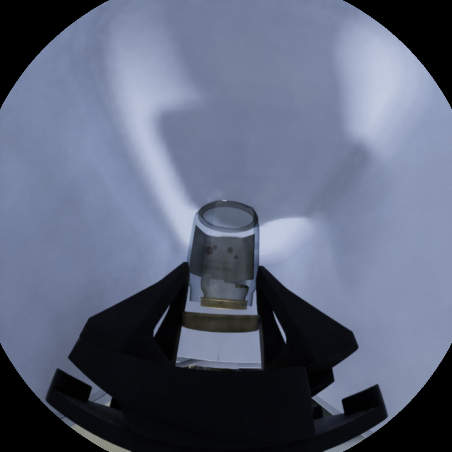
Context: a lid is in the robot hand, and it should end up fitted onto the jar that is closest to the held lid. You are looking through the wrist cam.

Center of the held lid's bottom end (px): (220, 314)
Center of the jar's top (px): (220, 304)
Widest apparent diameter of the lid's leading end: 78 px
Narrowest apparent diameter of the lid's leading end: 2 px
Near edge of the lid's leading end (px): (221, 314)
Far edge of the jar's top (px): (220, 304)
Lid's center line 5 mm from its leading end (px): (220, 322)
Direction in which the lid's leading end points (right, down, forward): [0.04, -0.87, 0.49]
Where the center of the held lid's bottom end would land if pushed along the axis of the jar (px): (221, 304)
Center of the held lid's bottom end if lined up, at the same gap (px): (219, 313)

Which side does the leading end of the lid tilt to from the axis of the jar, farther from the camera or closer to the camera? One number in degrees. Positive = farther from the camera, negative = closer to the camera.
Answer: 4

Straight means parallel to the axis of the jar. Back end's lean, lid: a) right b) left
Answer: a

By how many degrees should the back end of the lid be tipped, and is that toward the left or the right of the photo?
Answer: 2°, toward the left.
